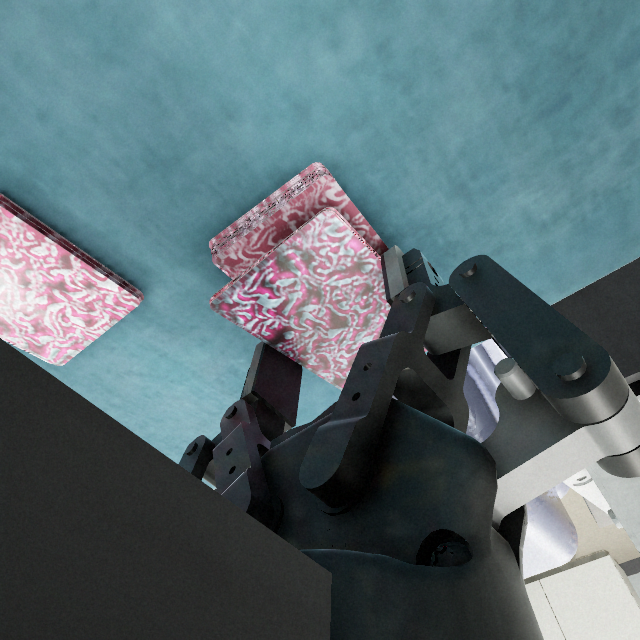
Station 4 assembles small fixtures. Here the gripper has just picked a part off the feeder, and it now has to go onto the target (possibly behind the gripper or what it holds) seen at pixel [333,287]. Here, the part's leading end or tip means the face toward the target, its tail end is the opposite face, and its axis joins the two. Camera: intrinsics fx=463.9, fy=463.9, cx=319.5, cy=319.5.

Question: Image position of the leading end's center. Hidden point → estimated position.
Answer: (340, 317)

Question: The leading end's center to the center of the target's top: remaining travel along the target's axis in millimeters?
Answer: 20.7 mm

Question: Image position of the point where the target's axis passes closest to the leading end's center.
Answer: (341, 318)

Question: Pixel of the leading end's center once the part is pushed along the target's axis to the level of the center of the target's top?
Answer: (332, 286)

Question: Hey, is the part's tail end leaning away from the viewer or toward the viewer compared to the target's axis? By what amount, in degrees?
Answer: 3 degrees away

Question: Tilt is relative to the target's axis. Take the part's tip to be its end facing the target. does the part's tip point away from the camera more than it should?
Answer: no

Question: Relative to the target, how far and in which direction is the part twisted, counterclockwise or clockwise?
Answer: It's twisted 3° counterclockwise.

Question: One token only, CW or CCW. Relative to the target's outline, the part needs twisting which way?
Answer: CW

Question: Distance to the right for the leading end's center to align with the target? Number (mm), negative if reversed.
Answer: 0.2
